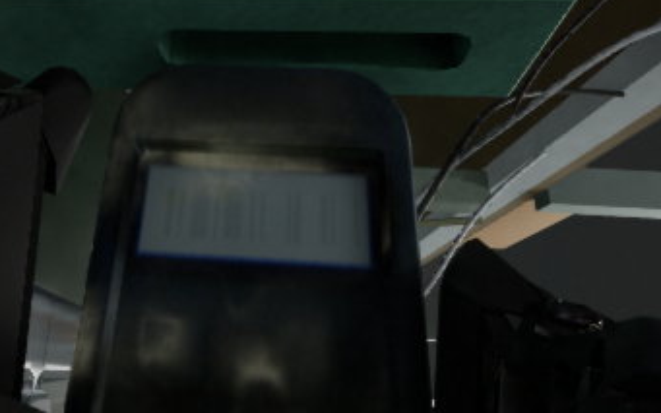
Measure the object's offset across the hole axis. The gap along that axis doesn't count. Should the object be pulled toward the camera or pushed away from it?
pulled
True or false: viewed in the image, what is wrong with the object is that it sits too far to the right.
False
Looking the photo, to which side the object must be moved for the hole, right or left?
Right
